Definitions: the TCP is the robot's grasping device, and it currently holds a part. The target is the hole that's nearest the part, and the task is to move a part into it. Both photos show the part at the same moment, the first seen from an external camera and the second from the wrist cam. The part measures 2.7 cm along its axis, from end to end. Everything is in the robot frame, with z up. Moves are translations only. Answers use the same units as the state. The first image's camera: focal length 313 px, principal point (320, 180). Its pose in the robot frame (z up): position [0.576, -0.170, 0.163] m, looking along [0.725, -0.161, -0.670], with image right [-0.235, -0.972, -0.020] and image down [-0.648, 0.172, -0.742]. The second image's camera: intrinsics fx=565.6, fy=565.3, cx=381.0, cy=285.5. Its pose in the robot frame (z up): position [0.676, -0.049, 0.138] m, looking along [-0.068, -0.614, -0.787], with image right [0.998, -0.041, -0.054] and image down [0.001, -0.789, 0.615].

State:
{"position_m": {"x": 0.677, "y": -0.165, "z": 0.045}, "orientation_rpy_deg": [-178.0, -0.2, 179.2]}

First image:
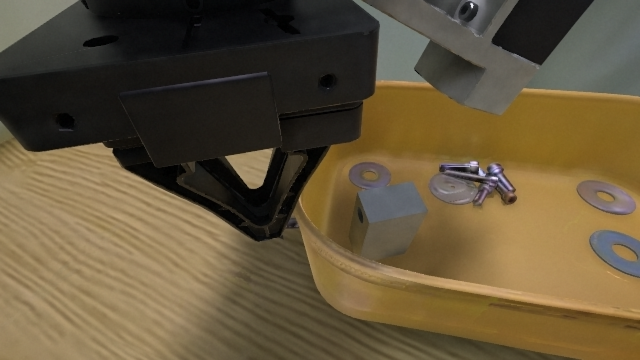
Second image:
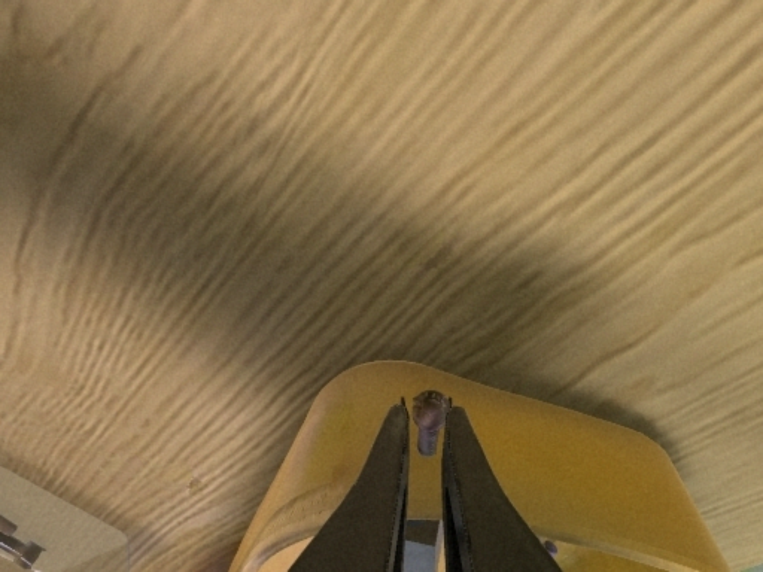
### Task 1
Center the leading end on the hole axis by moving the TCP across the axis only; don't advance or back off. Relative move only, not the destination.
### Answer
{"x": -0.004, "y": 0.000, "z": 0.002}
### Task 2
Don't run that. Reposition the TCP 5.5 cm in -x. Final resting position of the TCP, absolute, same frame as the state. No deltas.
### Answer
{"x": 0.622, "y": -0.165, "z": 0.045}
